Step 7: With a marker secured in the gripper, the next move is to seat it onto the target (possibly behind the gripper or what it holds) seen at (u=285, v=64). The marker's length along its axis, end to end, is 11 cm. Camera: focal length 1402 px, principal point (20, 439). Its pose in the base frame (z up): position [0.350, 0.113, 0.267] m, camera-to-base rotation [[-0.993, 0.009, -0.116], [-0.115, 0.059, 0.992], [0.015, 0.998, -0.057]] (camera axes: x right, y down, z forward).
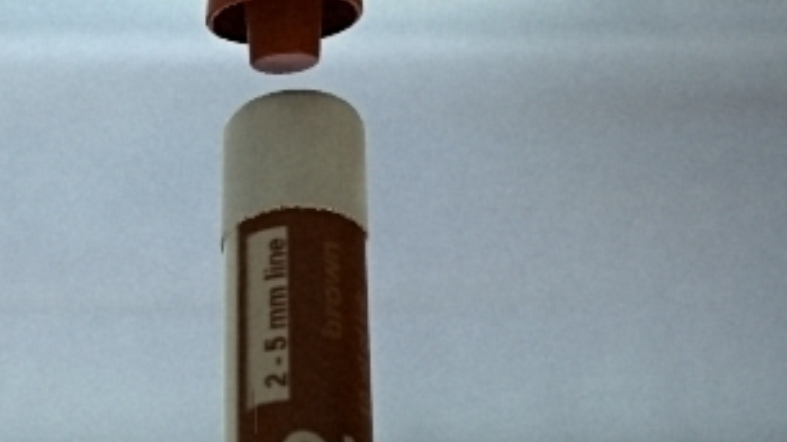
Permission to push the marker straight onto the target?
Not yet. Tilt the marker's tail end 19° farther from the camera, pivoting on its leading end. Shift the marker 7 mm closer to the camera. Then slide it straight on.
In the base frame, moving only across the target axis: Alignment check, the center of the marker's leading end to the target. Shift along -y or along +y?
-y
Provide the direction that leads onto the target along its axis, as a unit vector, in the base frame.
[0.00, 0.00, -1.00]
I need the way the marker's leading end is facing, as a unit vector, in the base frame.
[-0.10, 0.31, -0.94]
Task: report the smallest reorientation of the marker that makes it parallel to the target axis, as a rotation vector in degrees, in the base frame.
[-18, -6, 0]
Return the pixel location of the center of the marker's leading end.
(292, 128)
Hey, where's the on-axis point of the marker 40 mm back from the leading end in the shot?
(299, 421)
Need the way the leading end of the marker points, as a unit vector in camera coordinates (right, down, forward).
[0.05, -0.92, 0.38]
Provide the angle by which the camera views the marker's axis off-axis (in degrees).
55°
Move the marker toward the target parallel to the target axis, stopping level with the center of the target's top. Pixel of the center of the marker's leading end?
(290, 80)
